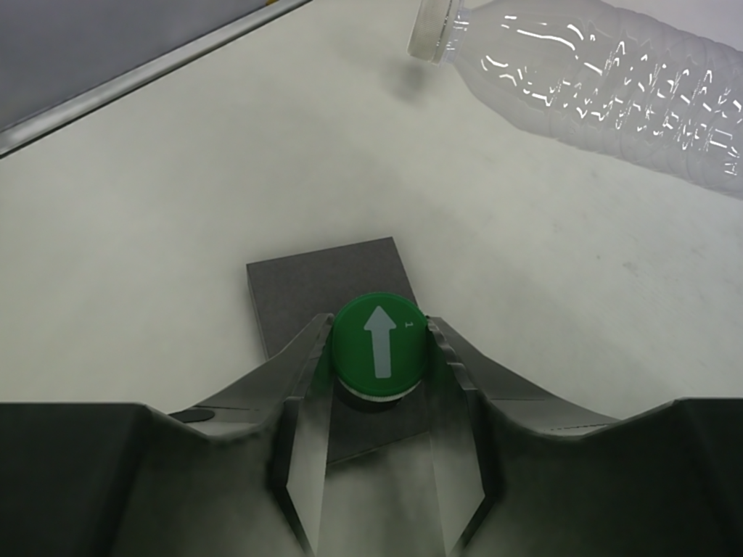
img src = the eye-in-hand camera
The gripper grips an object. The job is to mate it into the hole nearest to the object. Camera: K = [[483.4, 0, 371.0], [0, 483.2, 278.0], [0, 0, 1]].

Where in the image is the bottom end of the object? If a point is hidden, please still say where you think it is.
(380, 350)

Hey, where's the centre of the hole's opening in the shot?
(370, 367)

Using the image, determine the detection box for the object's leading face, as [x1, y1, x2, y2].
[330, 302, 430, 401]

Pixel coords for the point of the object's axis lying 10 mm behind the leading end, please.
(380, 343)

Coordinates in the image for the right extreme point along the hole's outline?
(413, 369)

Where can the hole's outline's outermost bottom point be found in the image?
(370, 413)

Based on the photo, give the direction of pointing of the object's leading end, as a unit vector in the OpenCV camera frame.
[-0.01, 0.32, 0.95]

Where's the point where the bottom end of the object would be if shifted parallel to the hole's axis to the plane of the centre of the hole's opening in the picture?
(362, 374)

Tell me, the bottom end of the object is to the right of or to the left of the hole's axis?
Left

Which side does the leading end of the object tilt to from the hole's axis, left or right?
Right

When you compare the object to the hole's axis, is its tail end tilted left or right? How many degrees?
Left, 11°

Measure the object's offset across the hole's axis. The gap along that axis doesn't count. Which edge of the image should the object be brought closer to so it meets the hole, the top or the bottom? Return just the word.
top

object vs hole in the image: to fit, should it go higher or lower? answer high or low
high

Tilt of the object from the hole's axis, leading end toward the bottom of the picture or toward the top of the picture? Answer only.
Up

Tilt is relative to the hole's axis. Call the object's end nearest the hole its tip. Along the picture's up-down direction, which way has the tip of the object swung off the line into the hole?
Upward

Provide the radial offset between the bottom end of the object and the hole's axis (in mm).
4 mm
